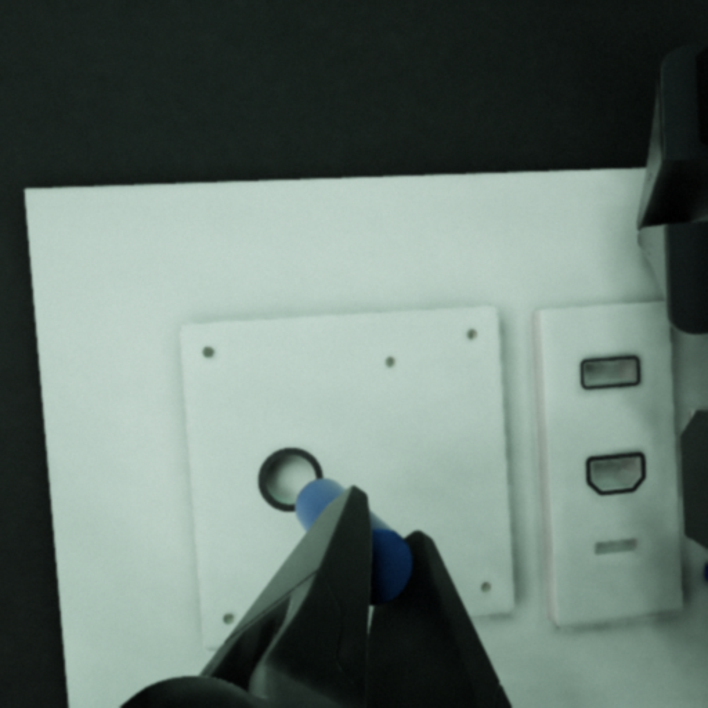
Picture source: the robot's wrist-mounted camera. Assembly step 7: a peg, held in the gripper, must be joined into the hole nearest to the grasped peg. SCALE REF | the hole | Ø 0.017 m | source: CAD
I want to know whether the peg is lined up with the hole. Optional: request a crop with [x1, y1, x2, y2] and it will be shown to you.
[200, 420, 410, 630]
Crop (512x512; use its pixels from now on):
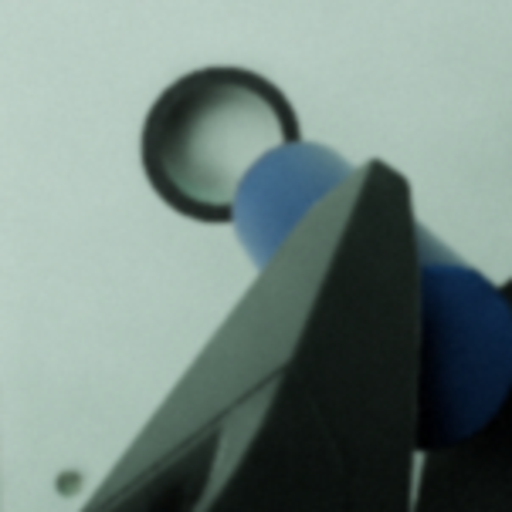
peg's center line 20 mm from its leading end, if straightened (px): [310, 263]
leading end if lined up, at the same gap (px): [224, 213]
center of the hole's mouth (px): [221, 144]
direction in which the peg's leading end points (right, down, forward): [-0.29, -0.01, 0.96]
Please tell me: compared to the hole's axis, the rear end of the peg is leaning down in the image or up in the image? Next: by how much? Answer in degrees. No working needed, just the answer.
1.1 deg up
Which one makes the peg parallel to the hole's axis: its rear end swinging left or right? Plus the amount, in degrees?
9.9 deg left
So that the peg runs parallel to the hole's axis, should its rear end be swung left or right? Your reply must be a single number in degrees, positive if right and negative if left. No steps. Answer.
-9.9
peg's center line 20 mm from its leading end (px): [343, 257]
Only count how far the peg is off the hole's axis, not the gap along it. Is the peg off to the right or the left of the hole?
It's off to the right.
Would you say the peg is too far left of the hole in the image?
No
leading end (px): [297, 207]
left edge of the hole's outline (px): [158, 146]
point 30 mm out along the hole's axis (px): [224, 207]
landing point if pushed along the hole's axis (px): [282, 139]
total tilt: 10.0 deg
